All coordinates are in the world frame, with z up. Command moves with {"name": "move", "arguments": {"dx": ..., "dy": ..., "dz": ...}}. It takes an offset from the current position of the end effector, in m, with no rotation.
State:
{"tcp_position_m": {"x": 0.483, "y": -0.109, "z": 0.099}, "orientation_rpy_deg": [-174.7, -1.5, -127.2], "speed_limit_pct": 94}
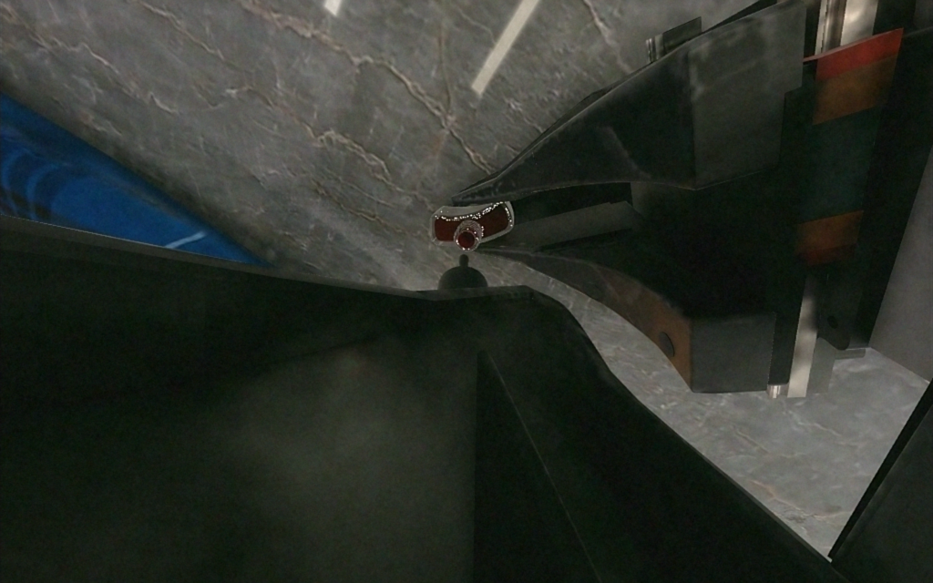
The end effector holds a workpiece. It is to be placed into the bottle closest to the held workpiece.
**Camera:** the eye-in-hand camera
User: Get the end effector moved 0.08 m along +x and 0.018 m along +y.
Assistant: {"name": "move", "arguments": {"dx": 0.080, "dy": 0.018, "dz": 0.000}}
